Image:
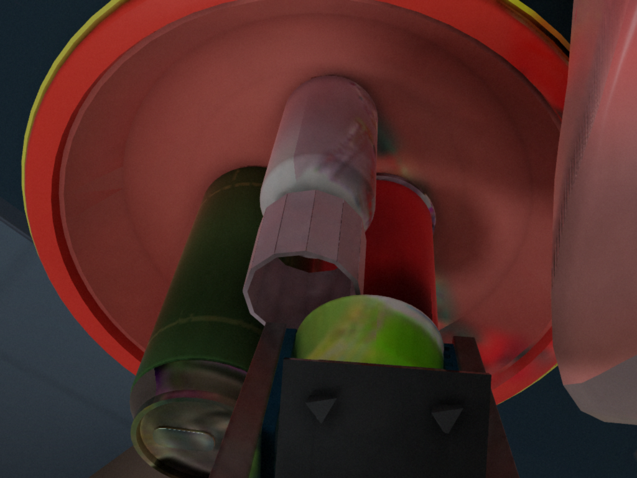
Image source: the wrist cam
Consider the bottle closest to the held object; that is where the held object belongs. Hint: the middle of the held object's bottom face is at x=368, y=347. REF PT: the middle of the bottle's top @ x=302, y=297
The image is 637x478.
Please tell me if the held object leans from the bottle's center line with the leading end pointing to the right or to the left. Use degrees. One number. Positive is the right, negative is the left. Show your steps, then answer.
Leading end at x=368, y=347
10 mm back along its center line: x=367, y=375
If it were straight, that would be at x=367, y=374
The difference has a component of 0.1 px to the right
At about 3.82 px/mm, that's 0.1 / 3.82 = 0.0 mm
Its back end leans asin(0.0 / 10) = 0° that way
So: 0
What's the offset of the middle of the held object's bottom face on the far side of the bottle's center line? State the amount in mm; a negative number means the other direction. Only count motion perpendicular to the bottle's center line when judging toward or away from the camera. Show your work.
Leading end at x=368, y=347, bottle at x=302, y=297
Gap along the axis ≈ 14.5 mm
Pushed straight on, it lands at x=370, y=310
Its miss has a component of 5.8 px further from the camera
Scale that way ≈ 2.55 px/mm
Offset = 5.8 / 2.55 = 2.3 mm
So: 2.3
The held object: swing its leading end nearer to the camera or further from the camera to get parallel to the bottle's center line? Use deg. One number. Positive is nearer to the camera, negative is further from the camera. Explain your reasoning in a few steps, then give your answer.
If it were straight, the held object would be seen about 46° from end-on
It's seen about 48° from end-on
Its back end leans 48 - 46 = 2° further from the camera, so its leading end points nearer to the camera
So: -2
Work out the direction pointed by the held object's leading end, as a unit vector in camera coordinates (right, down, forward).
[0.09, -0.63, 0.77]
